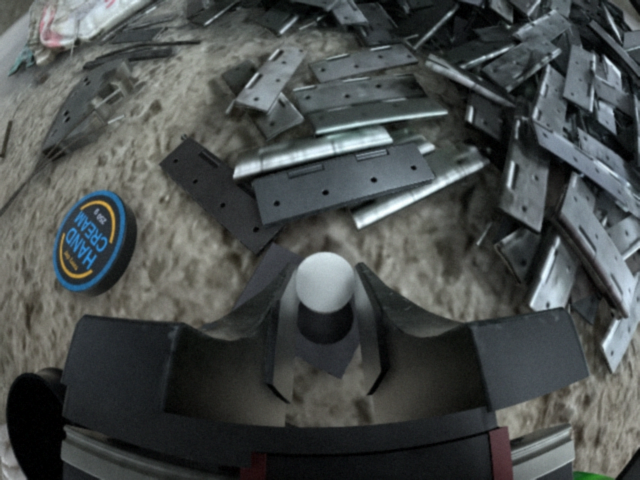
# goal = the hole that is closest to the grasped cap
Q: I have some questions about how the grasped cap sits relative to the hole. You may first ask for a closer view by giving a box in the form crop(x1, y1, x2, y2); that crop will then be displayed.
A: crop(230, 220, 420, 410)
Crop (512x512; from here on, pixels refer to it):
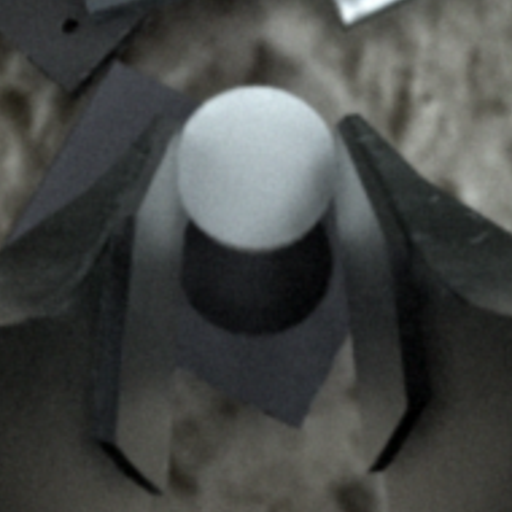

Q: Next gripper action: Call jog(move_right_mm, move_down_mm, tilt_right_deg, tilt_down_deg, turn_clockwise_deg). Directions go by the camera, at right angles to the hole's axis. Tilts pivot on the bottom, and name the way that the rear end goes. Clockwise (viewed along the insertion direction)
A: jog(-0.4, 14.7, 1, -5, 0)

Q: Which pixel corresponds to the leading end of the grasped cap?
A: (256, 177)

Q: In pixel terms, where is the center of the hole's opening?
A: (254, 254)

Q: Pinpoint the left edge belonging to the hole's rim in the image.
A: (172, 254)

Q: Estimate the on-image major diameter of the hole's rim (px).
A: 164 px

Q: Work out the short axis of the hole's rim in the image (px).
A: 159 px

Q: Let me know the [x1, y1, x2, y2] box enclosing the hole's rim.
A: [173, 176, 335, 335]

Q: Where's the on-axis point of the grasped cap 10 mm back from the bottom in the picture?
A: (255, 169)

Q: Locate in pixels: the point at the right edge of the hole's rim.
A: (336, 253)

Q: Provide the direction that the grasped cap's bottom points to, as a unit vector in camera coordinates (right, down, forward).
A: [0.03, 0.30, 0.95]

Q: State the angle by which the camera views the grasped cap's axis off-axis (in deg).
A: 8°

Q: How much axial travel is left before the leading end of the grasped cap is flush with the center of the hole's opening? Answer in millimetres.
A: Can't tell exactly when looking along the axis: roughly 0 to 17 mm. A look from the side would help.

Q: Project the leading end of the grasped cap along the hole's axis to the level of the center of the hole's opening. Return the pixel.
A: (256, 183)
